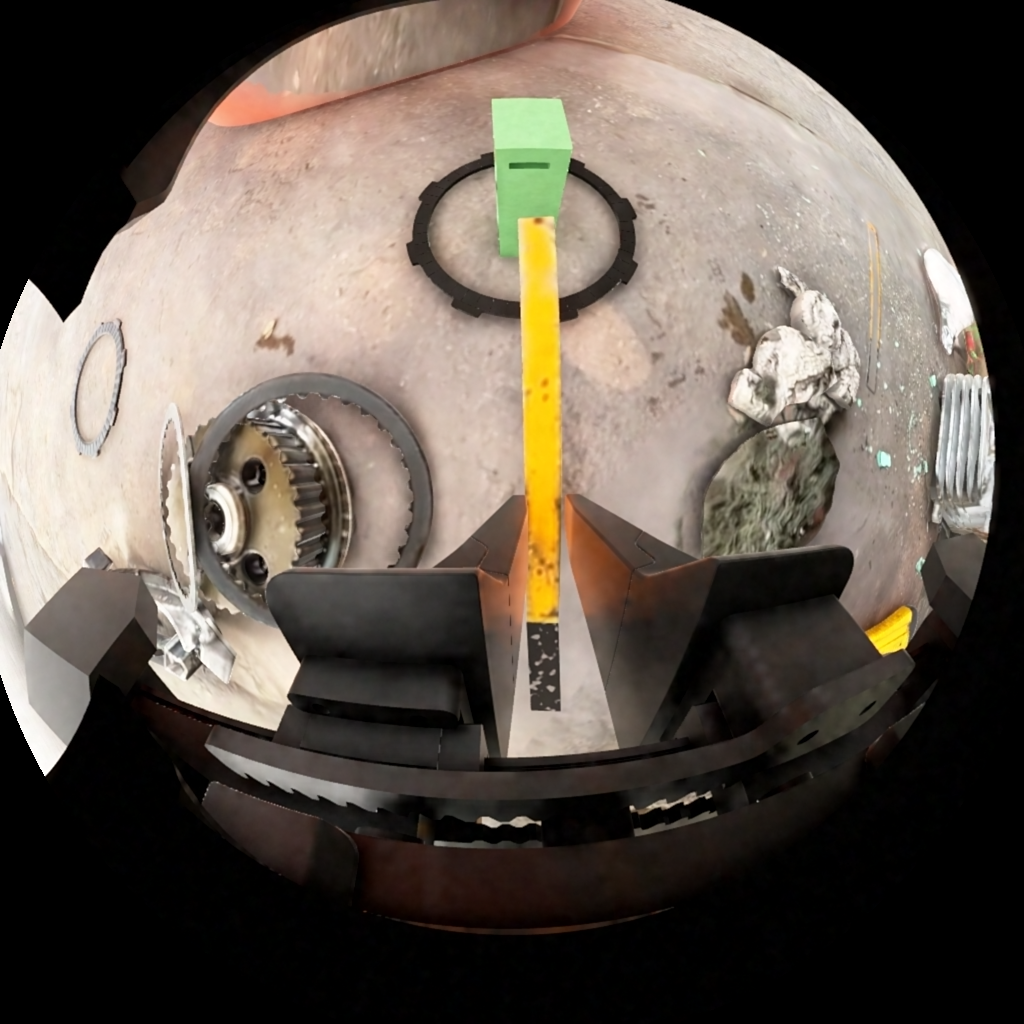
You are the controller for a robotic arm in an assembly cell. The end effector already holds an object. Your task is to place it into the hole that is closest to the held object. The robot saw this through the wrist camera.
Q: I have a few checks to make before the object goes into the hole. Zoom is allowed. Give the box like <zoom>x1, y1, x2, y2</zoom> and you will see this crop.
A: <zoom>430, 150, 640, 360</zoom>
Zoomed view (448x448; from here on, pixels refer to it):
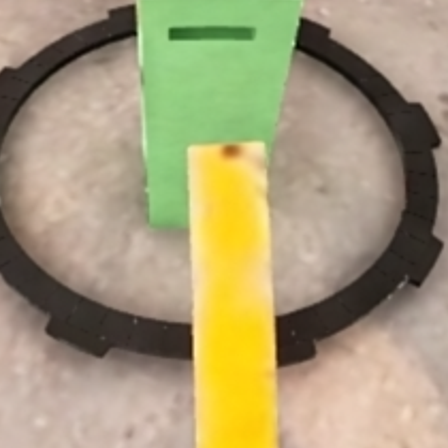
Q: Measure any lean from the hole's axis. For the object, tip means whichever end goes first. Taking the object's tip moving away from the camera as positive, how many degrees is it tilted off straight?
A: -4.9°
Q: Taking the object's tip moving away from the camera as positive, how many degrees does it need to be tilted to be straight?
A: 4.9°
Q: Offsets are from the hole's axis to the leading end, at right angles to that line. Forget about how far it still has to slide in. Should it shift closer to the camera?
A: Yes
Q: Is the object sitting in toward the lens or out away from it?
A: out
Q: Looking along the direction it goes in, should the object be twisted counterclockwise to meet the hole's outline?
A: No.
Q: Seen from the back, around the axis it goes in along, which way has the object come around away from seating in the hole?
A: Counterclockwise
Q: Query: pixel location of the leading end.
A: (226, 144)
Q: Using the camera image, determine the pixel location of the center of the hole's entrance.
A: (212, 33)
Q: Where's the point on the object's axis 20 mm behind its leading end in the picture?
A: (232, 253)
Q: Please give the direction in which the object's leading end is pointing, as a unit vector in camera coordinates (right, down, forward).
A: [-0.03, -0.97, -0.22]
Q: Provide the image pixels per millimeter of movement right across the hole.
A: 6.3
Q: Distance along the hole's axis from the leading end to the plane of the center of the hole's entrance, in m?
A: 0.0242 m
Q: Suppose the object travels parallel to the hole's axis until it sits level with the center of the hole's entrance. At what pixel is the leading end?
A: (214, 42)
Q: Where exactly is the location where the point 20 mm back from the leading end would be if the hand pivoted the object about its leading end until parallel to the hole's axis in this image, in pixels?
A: (237, 248)
